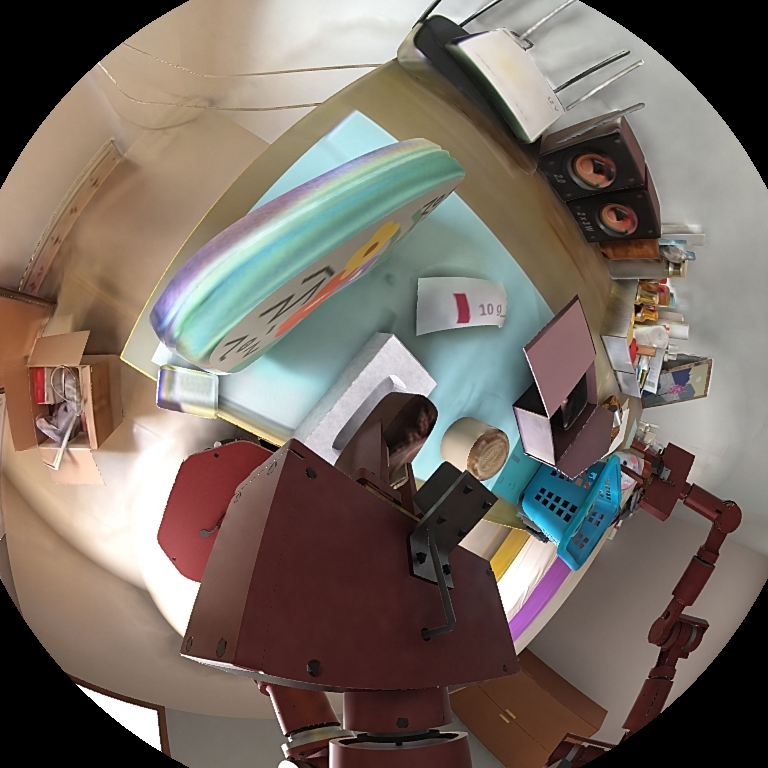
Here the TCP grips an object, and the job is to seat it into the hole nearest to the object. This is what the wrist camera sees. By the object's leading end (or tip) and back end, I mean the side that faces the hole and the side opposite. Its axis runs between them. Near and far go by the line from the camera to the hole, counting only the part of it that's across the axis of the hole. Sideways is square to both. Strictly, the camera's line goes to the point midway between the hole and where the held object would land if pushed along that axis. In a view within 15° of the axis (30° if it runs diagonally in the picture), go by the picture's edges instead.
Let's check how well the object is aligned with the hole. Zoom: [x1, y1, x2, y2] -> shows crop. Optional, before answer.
[250, 330, 450, 530]
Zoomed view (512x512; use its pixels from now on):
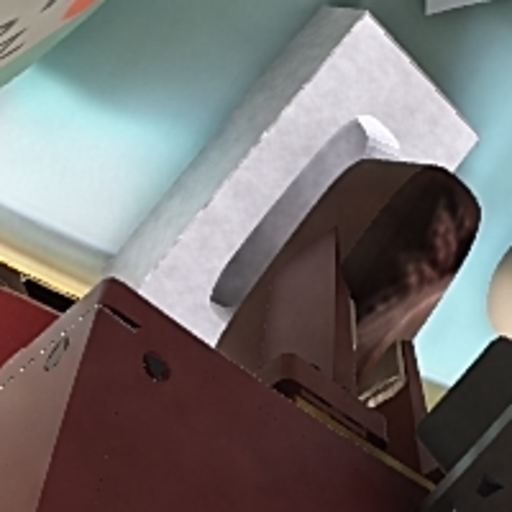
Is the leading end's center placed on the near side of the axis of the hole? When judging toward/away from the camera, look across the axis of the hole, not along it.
Yes
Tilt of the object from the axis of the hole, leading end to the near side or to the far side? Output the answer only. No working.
Far side
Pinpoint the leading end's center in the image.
(312, 282)
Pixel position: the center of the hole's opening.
(307, 226)
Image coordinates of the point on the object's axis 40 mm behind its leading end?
(378, 315)
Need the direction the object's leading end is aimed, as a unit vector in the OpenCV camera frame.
[-0.43, -0.03, 0.90]
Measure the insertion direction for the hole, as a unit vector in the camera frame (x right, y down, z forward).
[-0.45, -0.20, 0.87]
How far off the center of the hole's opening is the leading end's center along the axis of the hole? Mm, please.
26.2 mm
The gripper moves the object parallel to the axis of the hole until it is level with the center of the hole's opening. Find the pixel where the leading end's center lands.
(277, 252)
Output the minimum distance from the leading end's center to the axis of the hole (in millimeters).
12.4 mm
